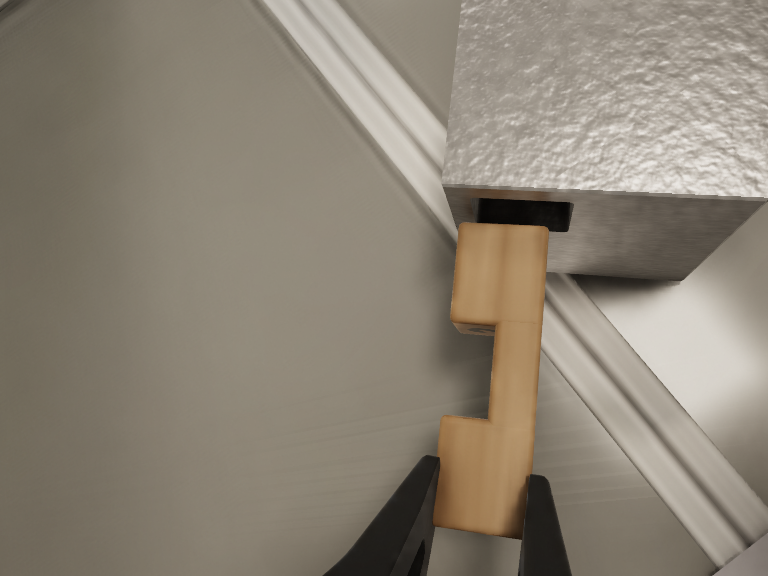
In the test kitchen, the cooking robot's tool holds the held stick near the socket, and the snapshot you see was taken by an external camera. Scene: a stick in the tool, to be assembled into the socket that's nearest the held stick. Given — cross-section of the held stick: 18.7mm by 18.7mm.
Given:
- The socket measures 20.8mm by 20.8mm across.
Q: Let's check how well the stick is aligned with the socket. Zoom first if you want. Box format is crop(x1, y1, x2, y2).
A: crop(370, 160, 760, 550)
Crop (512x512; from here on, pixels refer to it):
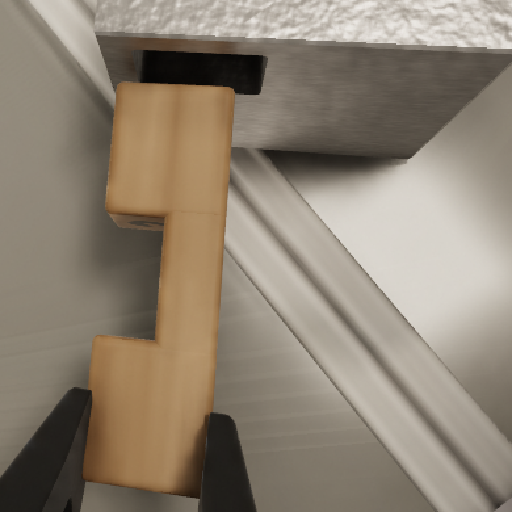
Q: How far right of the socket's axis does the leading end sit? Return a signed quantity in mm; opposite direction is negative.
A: -3.2
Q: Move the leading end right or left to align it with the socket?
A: Right
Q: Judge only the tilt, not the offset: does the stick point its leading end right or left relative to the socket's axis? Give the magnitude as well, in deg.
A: Left, 1°
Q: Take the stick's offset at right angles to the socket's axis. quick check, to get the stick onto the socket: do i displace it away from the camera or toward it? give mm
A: toward the camera, 3.4 mm
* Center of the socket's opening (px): (198, 73)
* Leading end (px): (176, 98)
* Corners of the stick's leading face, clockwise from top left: (116, 79), (235, 85), (232, 115), (126, 110)
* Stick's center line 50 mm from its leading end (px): (152, 402)
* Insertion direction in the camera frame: [0.12, -0.98, 0.18]
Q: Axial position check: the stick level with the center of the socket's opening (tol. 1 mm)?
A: No
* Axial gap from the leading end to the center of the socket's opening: 3.6 mm
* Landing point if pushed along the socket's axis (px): (178, 78)
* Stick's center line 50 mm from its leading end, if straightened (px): (148, 402)
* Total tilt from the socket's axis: 1°
